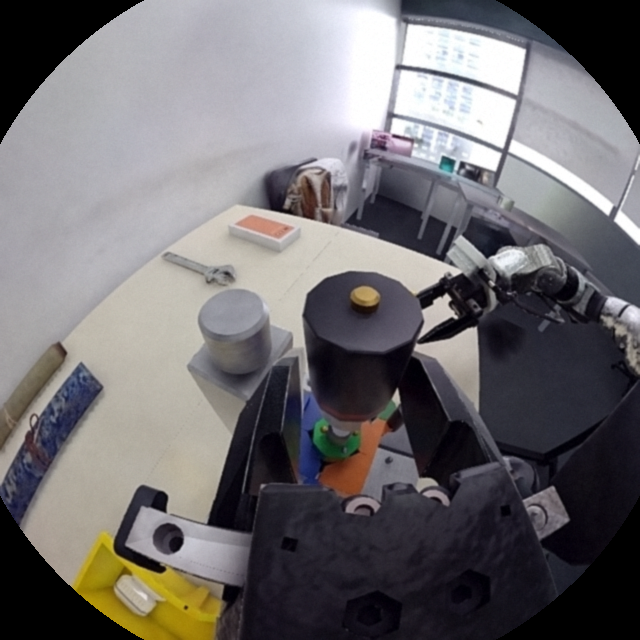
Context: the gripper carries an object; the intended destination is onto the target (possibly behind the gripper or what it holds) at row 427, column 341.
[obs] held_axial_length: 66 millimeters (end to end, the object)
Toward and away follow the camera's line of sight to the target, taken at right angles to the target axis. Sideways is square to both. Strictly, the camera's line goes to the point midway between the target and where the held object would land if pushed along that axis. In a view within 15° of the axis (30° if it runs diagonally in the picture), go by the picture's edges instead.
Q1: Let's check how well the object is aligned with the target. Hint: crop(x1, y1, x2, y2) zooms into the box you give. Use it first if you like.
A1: crop(270, 320, 410, 460)
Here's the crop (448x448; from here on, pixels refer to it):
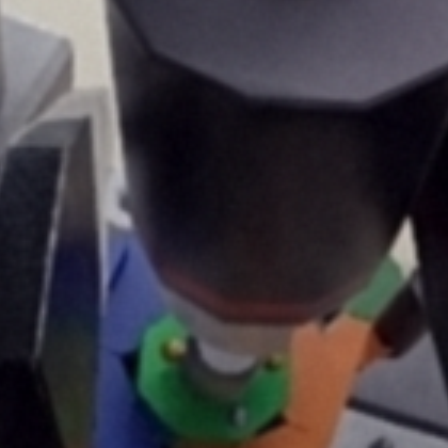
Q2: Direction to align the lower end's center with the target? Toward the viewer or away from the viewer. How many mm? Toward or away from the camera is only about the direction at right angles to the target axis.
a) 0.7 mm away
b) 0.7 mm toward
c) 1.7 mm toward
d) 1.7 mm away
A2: c
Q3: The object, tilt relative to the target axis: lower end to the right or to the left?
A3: Right
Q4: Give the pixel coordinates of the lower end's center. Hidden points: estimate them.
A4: (256, 262)
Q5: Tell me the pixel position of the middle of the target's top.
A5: (229, 342)
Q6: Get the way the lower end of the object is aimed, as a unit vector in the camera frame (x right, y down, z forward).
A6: [0.03, 0.70, 0.72]
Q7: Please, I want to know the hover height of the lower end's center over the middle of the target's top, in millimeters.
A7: 30.5
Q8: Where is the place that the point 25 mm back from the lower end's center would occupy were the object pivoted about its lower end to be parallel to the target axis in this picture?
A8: (295, 178)
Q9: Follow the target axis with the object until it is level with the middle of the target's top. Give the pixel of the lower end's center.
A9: (224, 330)
